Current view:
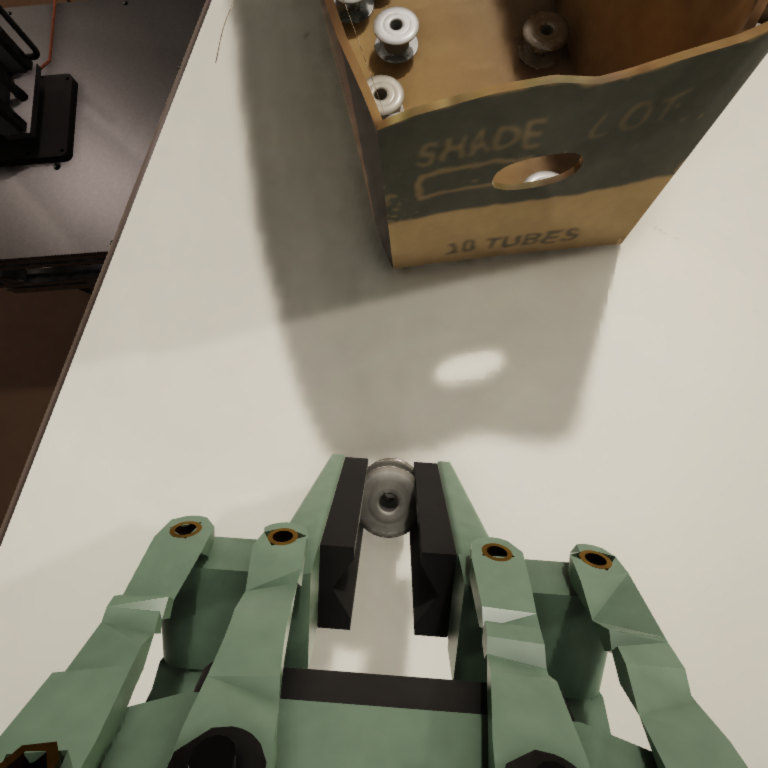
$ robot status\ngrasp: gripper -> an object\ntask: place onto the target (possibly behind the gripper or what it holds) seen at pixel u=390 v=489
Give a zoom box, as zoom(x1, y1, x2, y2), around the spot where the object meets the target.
zoom(320, 430, 460, 570)
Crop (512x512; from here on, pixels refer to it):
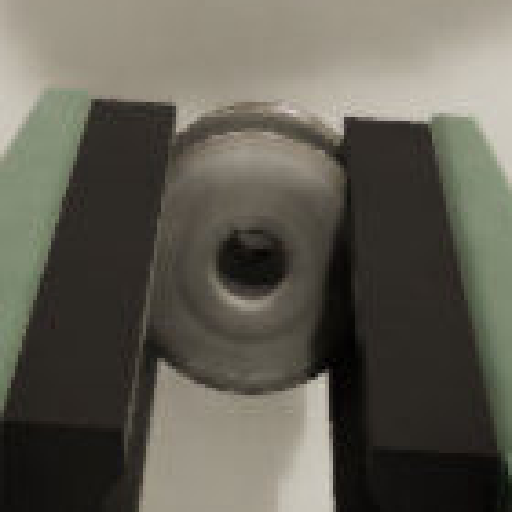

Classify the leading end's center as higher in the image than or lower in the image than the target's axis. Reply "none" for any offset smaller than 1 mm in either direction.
none

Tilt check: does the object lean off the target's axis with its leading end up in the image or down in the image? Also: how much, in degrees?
11.9° up

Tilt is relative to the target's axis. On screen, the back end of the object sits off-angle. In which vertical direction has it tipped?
Down

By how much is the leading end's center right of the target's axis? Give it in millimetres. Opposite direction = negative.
0

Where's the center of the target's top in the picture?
(258,218)

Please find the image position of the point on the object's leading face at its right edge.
(373,228)

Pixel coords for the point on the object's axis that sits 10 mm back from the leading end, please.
(251,260)

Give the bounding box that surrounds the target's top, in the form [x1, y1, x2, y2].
[144, 101, 374, 339]

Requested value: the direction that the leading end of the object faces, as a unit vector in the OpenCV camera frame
[0.01, -0.02, 1.00]

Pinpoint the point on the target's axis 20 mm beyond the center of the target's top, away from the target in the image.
(254,229)

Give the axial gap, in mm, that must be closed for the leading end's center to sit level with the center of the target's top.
Can't tell exactly when looking along the axis: about 0 to 13 mm. A look from the side would help.

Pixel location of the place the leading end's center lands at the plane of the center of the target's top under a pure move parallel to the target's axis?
(253,224)

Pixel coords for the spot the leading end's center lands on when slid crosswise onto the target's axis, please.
(256,222)

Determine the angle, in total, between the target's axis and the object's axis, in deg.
12.0
